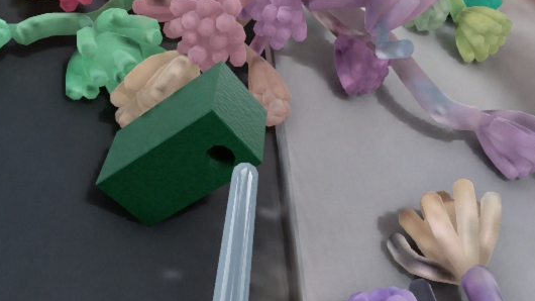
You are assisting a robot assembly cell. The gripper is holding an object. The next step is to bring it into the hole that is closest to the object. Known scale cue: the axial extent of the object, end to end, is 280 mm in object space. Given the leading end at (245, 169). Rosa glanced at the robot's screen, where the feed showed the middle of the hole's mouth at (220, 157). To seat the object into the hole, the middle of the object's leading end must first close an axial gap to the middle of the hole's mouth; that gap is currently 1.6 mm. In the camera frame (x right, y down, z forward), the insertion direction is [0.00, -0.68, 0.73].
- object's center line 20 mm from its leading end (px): (241, 210)
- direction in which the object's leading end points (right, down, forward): [-0.03, -0.56, 0.83]
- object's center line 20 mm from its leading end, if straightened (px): (239, 220)
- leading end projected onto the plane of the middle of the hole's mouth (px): (246, 165)
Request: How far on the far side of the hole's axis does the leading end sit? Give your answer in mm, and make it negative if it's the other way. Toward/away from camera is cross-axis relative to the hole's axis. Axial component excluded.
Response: 1.4
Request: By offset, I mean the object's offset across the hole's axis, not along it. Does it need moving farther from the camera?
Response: No.
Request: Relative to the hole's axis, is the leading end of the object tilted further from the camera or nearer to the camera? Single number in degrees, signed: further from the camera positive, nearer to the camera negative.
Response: 9.1
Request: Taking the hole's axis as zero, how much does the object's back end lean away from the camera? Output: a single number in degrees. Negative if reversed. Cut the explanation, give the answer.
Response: -9.1
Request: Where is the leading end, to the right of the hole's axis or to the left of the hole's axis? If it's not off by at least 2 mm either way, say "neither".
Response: right
